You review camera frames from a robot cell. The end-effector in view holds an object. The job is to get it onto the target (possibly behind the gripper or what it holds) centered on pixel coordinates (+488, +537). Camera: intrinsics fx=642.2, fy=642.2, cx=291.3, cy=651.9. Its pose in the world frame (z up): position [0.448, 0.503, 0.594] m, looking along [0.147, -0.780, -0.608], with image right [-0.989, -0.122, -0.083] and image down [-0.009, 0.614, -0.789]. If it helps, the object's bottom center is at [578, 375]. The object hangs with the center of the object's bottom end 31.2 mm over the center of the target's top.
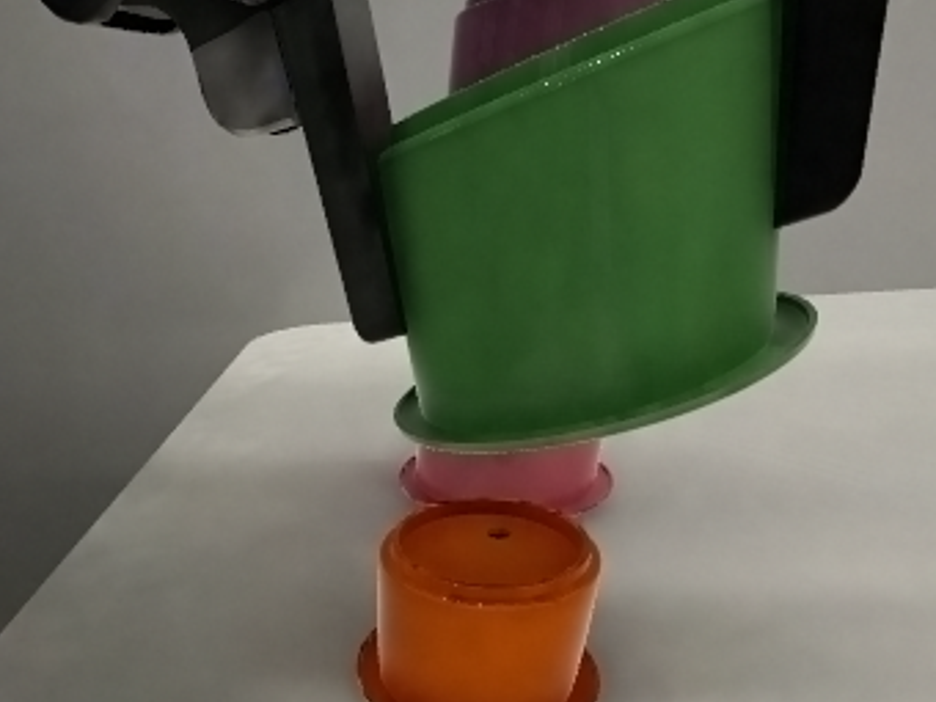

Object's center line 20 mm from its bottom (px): [566, 221]
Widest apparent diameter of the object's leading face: 430 px
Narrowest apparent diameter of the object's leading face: 120 px
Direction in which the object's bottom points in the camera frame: [0.32, 0.78, 0.54]
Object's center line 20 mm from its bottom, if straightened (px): [607, 212]
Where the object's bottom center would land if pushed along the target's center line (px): [545, 559]

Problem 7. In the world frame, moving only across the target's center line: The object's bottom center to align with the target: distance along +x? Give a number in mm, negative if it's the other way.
9

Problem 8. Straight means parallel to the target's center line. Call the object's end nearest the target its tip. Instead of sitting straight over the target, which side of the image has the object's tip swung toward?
Right

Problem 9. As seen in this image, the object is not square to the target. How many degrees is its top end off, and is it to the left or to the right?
14 degrees, to the left

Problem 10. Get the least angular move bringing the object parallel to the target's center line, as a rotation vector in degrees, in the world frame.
[-1, -14, 0]

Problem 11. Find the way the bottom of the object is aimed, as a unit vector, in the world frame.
[-0.25, 0.02, -0.97]

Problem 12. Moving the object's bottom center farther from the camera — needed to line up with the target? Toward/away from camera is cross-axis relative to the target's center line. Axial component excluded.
Yes

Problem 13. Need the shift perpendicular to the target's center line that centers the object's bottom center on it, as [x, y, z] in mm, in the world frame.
[8.9, -8.6, 0.0]
